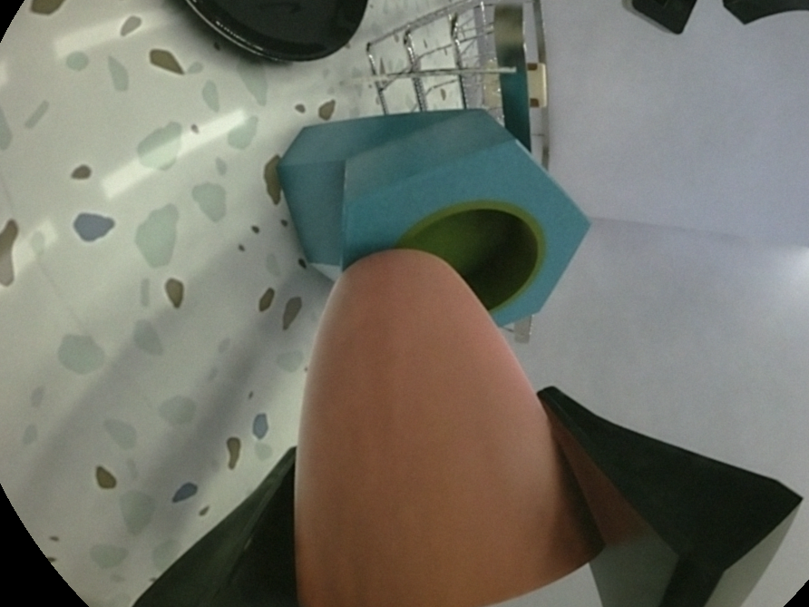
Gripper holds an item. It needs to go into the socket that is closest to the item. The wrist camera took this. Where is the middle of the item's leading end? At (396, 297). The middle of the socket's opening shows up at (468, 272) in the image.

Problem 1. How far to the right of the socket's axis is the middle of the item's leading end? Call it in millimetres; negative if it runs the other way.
-31.6
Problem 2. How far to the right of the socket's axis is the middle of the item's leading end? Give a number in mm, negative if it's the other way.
-31.6
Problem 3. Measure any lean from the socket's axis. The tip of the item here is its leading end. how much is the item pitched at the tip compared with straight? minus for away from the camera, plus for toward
-2°
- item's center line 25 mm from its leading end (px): (404, 348)
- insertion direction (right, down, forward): [-0.21, -0.68, 0.71]
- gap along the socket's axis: 6.5 mm
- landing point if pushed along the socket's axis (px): (394, 285)
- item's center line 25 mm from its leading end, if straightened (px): (405, 349)
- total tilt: 2°
